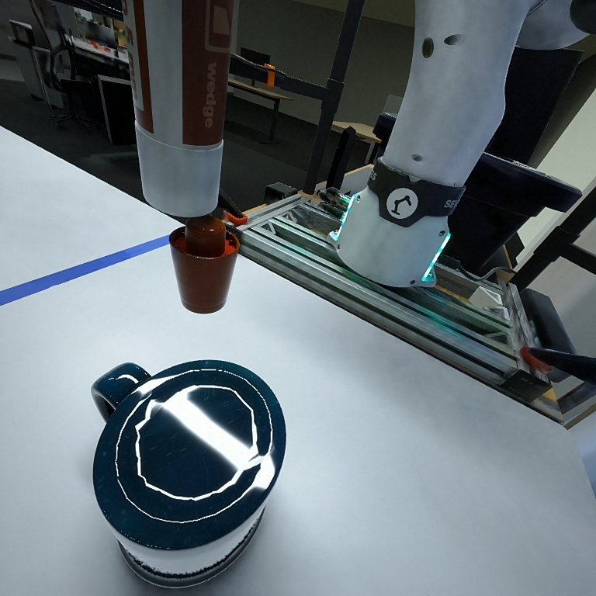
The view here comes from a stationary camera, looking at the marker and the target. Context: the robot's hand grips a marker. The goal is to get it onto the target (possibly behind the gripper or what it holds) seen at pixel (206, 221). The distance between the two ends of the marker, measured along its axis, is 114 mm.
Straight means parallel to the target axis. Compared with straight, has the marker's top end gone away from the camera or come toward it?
Toward
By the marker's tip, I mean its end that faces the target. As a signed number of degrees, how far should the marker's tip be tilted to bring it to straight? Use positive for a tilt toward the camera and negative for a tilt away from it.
+9.7°
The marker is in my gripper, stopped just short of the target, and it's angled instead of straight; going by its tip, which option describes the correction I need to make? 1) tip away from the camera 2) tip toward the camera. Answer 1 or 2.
2
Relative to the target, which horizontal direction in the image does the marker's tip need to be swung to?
Right
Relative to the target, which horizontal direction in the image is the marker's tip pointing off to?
Left
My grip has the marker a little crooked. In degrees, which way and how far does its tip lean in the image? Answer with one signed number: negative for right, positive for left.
1.5°
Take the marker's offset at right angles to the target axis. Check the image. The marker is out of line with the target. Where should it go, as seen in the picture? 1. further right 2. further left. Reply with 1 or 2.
1
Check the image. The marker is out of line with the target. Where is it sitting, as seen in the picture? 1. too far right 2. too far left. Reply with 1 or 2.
2
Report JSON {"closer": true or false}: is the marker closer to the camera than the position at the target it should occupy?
{"closer": false}
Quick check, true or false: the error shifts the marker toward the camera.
False
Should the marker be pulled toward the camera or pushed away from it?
pulled
